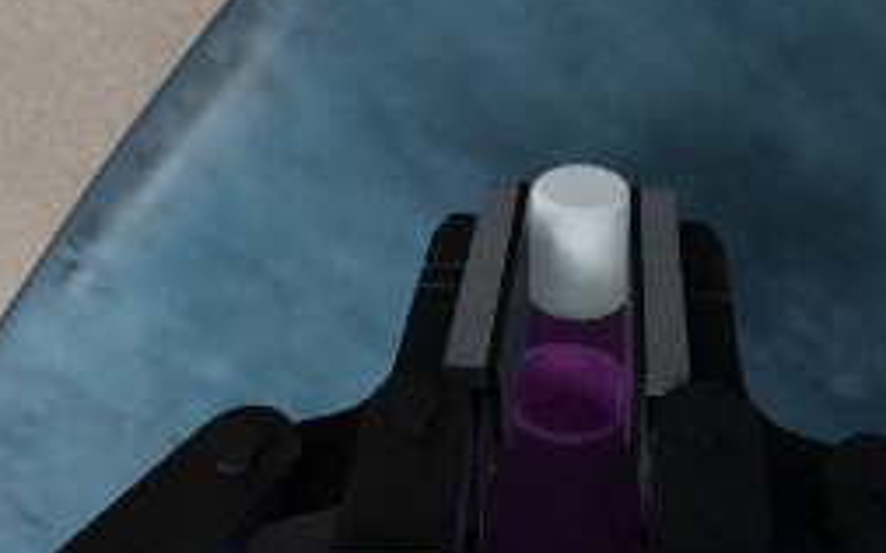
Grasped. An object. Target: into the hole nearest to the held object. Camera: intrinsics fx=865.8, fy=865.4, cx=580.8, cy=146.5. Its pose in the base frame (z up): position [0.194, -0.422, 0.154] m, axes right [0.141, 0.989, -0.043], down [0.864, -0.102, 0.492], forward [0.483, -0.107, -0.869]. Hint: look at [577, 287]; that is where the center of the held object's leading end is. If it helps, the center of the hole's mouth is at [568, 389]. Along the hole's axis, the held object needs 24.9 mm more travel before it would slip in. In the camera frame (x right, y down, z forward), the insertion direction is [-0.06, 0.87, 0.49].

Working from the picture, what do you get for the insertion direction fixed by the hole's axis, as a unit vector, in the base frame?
[0.98, -0.20, 0.00]

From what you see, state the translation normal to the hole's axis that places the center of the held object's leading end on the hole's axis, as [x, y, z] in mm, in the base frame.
[-0.1, -0.3, -2.5]

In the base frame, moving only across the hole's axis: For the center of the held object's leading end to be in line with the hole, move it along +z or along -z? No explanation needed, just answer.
-z

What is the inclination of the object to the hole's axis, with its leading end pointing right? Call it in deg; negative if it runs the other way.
+2

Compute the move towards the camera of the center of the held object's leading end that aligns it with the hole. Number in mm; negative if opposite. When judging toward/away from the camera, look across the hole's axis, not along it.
-2.5

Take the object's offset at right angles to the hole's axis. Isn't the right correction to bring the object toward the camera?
No

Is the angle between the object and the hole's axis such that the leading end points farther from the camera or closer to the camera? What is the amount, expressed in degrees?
1° closer

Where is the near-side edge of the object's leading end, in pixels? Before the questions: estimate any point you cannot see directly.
[575, 320]

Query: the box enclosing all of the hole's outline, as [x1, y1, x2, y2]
[510, 349, 625, 434]

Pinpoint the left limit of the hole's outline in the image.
[510, 385]

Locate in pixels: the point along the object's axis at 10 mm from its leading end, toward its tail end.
[579, 235]

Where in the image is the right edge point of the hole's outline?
[625, 394]

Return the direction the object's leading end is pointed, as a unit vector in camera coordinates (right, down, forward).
[-0.04, 0.88, 0.48]

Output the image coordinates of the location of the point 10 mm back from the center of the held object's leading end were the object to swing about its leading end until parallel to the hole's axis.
[581, 235]

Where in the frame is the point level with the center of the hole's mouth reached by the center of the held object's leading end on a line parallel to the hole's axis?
[568, 400]
